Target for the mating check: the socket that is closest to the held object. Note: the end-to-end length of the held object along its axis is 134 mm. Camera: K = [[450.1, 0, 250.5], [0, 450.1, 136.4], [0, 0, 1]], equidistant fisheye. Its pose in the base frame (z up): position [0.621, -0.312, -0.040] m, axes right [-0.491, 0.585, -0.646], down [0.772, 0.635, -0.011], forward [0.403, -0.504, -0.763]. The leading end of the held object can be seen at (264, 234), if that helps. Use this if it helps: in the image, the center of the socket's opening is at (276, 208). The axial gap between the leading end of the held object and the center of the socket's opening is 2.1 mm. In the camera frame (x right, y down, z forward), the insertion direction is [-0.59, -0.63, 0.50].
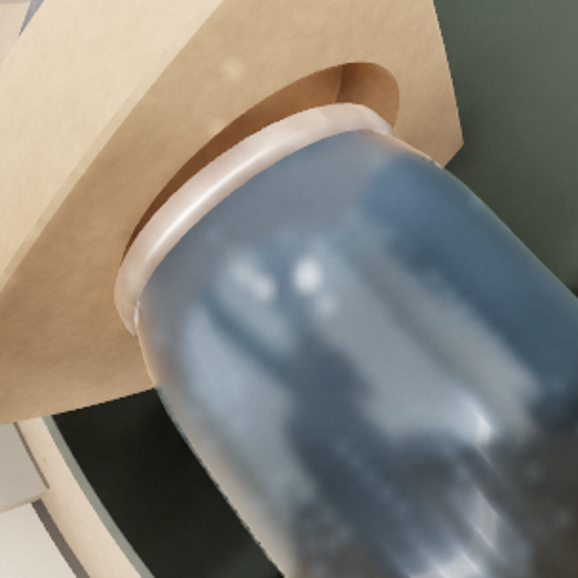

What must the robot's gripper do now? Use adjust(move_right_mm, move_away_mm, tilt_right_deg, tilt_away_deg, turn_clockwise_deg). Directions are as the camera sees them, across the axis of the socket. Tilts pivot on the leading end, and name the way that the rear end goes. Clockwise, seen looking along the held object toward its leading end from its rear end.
adjust(4.2, 0.1, 1, 4, 0)
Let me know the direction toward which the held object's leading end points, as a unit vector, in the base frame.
[0.02, -1.00, -0.06]
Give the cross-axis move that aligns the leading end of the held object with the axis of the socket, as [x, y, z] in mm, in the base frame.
[-3.4, 0.0, -2.4]
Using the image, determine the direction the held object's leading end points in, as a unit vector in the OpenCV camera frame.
[-0.55, -0.62, 0.56]
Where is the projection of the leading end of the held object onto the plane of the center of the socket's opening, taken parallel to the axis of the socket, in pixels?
(256, 225)
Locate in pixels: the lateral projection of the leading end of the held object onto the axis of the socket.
(284, 217)
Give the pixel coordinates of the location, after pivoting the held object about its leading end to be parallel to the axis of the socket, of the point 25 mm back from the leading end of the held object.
(368, 356)
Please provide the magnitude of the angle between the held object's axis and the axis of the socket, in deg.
4
